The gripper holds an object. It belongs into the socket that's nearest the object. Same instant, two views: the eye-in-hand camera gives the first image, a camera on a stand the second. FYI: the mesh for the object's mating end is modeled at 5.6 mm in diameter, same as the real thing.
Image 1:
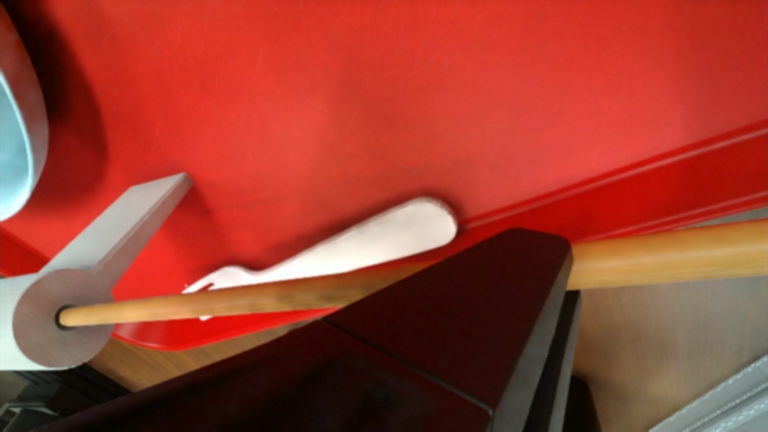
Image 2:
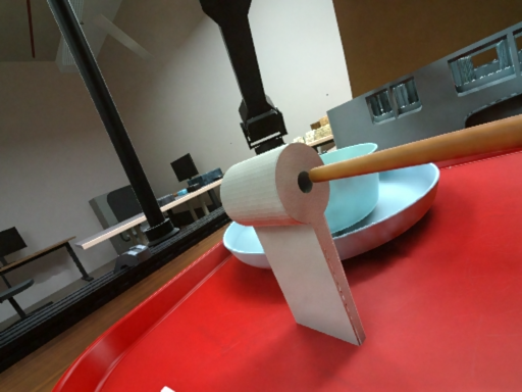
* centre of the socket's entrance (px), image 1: [69, 317]
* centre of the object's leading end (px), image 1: [67, 317]
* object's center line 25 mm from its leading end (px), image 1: [123, 311]
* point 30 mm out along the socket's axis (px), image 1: [136, 311]
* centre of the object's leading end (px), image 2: [312, 176]
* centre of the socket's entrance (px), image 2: [305, 182]
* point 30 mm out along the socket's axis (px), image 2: [394, 163]
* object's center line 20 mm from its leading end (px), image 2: [367, 164]
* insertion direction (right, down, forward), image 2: [-0.63, 0.12, 0.77]
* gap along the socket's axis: 2.4 mm
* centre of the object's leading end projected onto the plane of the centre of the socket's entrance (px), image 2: [306, 177]
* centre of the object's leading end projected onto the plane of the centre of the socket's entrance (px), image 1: [62, 317]
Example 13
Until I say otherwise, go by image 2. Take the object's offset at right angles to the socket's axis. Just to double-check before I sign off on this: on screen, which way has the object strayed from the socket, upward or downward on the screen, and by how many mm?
Upward, 1.5 mm
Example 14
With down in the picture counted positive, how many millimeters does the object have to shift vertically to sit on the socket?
1.5 mm
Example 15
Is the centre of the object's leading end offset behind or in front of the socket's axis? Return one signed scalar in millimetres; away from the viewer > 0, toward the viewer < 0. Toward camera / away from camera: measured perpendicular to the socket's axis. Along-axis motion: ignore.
1.3
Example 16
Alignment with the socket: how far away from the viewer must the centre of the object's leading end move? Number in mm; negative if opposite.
-1.3
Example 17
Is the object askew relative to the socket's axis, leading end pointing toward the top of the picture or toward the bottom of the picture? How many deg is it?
0.7° up
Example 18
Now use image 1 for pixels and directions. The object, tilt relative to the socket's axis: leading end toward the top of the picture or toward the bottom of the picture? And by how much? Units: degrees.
0.4° down
